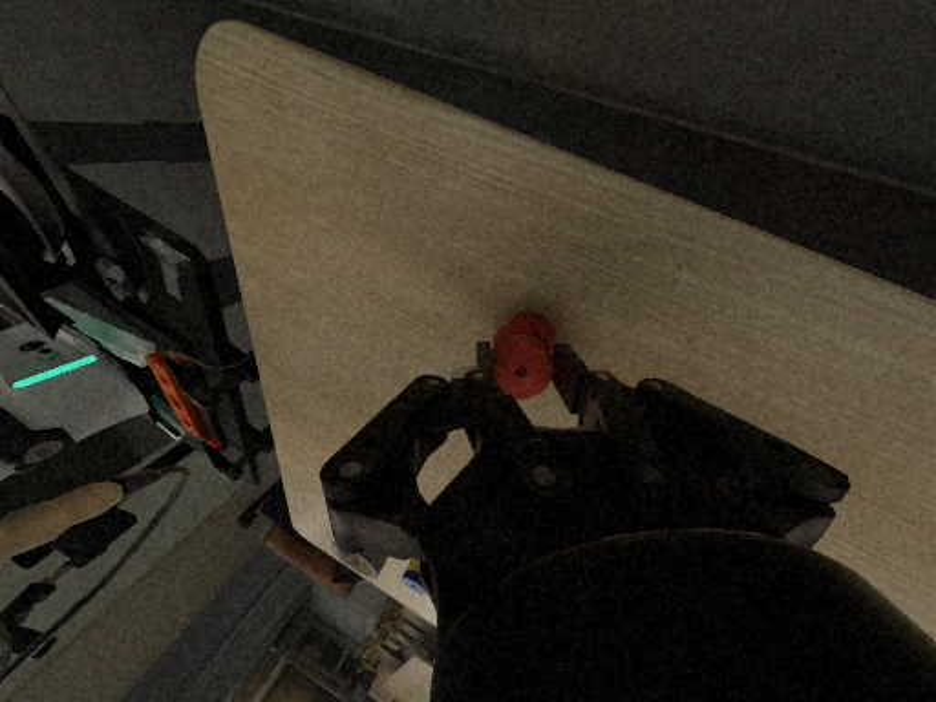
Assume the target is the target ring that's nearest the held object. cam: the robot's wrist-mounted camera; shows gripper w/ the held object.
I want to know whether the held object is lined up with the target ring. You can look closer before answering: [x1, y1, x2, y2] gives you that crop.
[440, 270, 630, 460]
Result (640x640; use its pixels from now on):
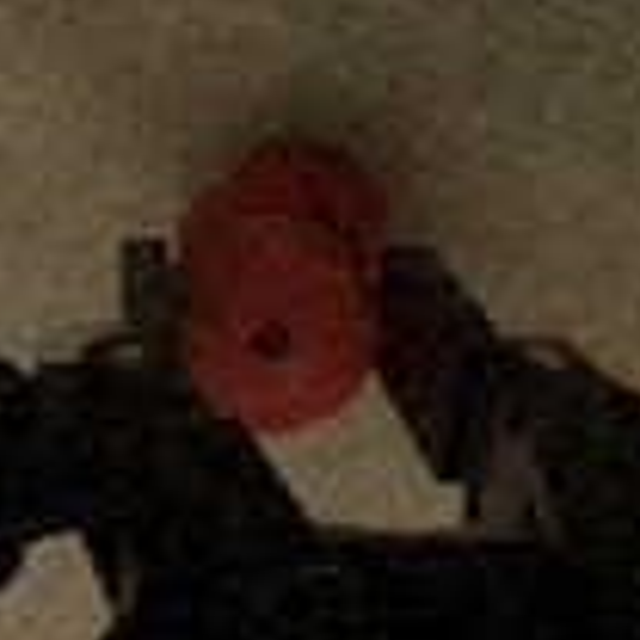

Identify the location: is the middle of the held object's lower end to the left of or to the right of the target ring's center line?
Right

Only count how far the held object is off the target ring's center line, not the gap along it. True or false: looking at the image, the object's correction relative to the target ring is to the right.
False

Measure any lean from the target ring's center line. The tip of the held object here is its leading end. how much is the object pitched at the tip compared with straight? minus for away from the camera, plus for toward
-22°

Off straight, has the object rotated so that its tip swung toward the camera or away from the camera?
Away from the camera

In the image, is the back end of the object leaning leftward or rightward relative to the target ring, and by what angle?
Rightward, 18°

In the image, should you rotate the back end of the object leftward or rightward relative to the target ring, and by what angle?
Leftward, 18°

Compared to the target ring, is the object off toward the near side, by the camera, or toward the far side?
Toward the near side, 2 mm.

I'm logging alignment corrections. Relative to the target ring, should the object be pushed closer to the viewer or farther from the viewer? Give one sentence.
It should be pushed farther from the viewer.

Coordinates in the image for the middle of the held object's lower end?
(260, 316)

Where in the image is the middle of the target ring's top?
(268, 265)

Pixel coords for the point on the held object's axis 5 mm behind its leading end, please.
(265, 327)

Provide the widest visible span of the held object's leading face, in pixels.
214 px

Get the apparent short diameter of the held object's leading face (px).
193 px

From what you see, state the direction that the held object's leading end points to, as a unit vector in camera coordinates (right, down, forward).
[-0.03, -0.34, 0.94]

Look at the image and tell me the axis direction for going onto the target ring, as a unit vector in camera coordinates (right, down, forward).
[0.39, -0.52, 0.76]

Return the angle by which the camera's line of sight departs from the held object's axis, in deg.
25°

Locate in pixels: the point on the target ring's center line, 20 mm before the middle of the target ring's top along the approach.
(238, 325)

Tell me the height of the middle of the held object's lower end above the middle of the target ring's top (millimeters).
18 mm

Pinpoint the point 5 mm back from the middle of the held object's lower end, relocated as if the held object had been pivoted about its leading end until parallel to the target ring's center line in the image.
(252, 332)

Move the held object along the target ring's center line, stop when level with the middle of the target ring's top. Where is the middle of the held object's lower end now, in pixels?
(285, 263)

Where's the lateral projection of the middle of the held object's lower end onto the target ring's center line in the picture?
(242, 318)
